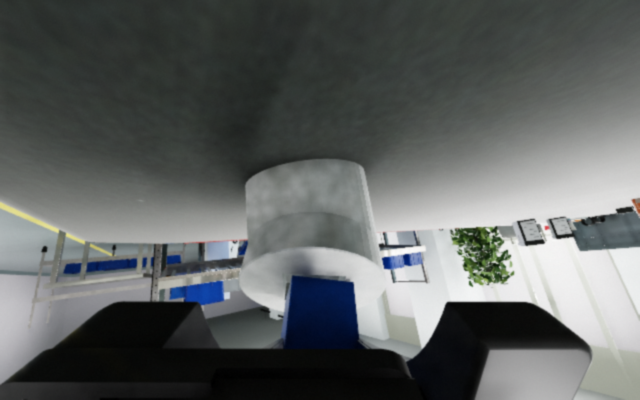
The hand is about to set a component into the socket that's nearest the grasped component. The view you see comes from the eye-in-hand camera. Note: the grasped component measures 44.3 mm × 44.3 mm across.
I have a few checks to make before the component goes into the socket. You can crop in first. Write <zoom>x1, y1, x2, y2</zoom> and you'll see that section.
<zoom>250, 250, 400, 400</zoom>
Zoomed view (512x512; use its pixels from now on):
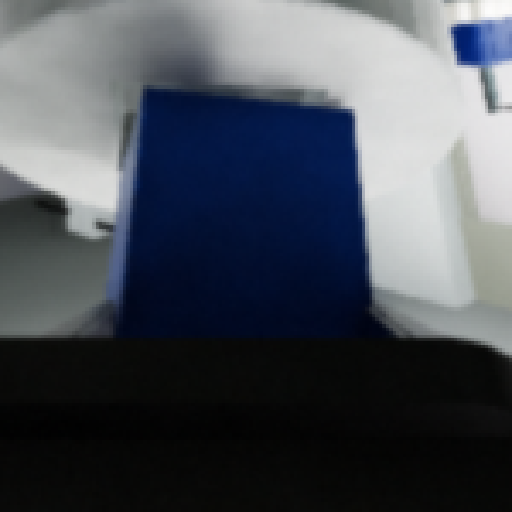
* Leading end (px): (229, 142)
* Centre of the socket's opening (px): (214, 133)
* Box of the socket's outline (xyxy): [109, 80, 328, 177]
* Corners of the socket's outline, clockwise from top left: (109, 80), (328, 89), (300, 177), (117, 170)
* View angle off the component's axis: 67 deg
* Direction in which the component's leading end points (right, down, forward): [0.01, -0.70, 0.72]
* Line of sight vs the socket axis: 66 deg
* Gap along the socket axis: 1.8 mm
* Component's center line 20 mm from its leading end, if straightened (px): (228, 239)
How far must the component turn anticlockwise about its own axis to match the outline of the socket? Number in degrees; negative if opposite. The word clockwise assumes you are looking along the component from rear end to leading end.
8
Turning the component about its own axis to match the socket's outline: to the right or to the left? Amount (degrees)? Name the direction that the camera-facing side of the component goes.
8 deg left
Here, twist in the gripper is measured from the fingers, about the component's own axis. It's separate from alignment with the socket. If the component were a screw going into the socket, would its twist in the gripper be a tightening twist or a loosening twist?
It would be a tightening twist of 12 degrees.
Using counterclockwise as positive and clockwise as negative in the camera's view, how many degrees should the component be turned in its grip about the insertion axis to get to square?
+12°
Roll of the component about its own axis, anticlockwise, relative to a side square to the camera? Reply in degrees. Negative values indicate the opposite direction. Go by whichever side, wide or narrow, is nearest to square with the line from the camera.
-11
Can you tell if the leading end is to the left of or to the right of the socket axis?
Right
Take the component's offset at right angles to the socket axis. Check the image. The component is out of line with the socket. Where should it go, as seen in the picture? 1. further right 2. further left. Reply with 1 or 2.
2
